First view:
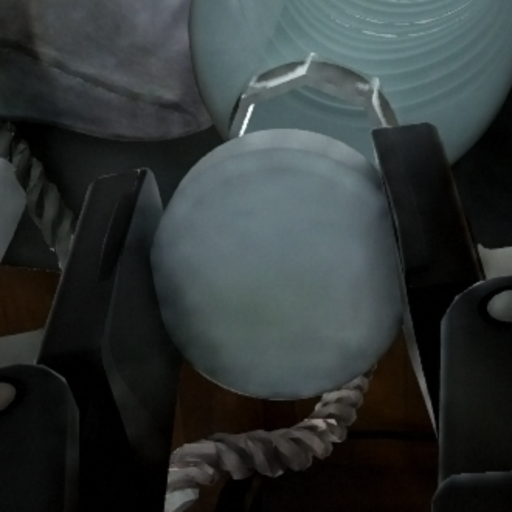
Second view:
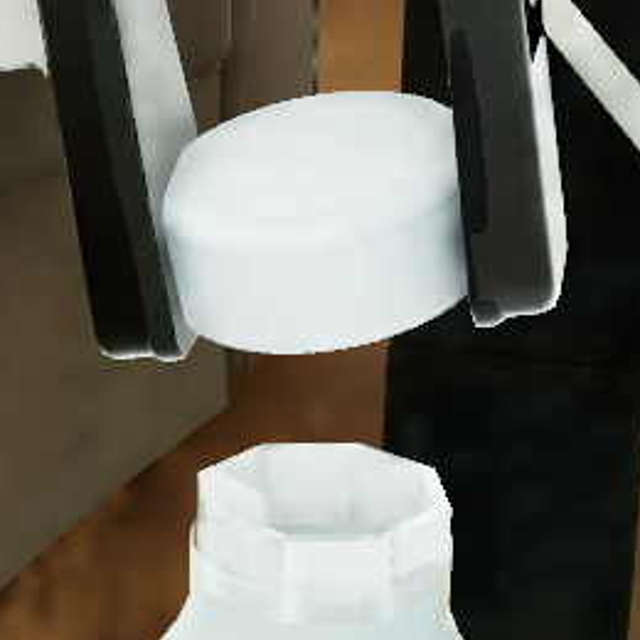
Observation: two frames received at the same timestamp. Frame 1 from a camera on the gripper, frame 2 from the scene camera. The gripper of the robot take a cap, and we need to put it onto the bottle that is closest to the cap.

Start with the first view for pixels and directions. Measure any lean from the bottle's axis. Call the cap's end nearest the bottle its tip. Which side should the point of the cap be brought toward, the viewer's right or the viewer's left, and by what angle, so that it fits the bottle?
The viewer's right, 3.4°

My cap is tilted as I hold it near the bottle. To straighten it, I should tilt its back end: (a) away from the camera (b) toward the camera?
a

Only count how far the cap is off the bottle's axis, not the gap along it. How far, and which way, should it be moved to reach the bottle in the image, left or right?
0.6 mm left

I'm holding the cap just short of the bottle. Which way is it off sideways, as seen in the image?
Right.

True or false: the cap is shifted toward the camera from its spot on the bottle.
False

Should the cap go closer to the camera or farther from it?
Closer
